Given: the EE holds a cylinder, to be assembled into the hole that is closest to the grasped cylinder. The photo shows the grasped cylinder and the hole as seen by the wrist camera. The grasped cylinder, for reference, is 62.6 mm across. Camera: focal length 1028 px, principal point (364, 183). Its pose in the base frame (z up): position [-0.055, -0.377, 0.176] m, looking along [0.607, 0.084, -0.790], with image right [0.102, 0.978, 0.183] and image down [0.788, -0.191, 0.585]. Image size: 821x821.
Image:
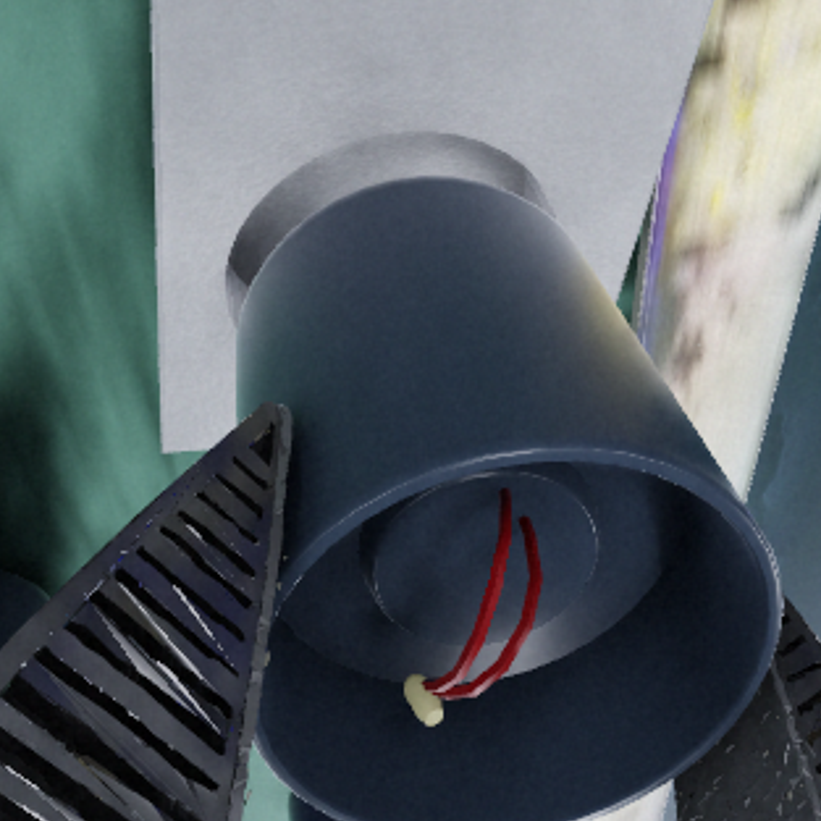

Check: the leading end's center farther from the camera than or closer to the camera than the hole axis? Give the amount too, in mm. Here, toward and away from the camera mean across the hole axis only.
6.5 mm closer
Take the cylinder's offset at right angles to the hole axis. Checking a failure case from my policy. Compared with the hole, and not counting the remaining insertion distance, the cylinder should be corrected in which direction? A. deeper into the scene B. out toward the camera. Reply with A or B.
A
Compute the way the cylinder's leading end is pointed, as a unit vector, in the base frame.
[0.21, 0.04, -0.98]
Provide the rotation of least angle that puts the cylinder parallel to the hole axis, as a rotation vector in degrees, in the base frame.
[-2, 12, 0]
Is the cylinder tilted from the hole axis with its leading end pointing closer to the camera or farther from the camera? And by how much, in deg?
12° farther
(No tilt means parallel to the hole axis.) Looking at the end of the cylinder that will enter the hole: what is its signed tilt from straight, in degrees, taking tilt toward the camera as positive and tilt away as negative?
-12°
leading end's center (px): (417, 334)
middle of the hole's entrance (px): (395, 273)
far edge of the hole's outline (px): (429, 381)
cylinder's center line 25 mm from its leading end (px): (445, 425)
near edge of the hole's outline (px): (353, 141)
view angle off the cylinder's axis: 35°
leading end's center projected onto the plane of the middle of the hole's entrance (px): (390, 249)
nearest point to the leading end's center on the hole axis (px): (422, 359)
